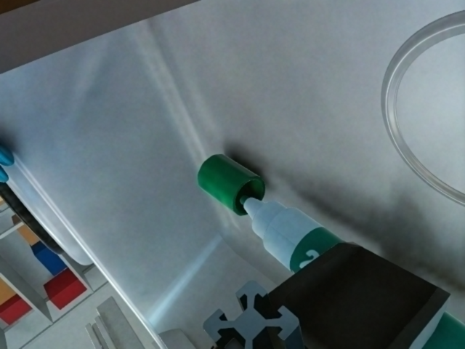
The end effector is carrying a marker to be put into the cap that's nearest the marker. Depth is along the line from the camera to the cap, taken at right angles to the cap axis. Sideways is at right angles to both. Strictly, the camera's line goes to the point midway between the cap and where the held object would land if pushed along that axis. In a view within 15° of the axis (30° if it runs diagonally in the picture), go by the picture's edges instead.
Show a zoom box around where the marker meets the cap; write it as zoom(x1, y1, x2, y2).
zoom(200, 160, 320, 280)
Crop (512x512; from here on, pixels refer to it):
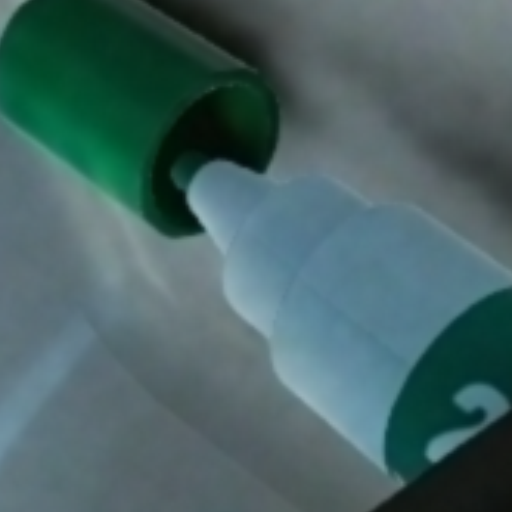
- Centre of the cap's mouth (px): (213, 156)
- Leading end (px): (183, 164)
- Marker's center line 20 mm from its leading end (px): (337, 284)
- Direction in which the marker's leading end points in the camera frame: [-0.59, -0.43, 0.68]

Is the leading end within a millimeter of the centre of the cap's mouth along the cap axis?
Yes
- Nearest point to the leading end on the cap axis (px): (219, 160)
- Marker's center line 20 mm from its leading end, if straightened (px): (346, 276)

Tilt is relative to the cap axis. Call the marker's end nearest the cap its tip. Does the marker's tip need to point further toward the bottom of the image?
Yes

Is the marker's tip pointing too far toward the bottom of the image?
No

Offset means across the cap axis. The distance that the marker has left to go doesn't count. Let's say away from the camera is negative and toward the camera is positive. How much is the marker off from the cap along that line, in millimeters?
+3.8 mm

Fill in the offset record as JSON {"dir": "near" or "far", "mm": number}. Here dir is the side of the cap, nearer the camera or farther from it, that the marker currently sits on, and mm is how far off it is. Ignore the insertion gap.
{"dir": "near", "mm": 3.8}

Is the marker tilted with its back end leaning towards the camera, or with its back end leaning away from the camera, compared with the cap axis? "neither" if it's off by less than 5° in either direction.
neither
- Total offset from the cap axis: 4.4 mm
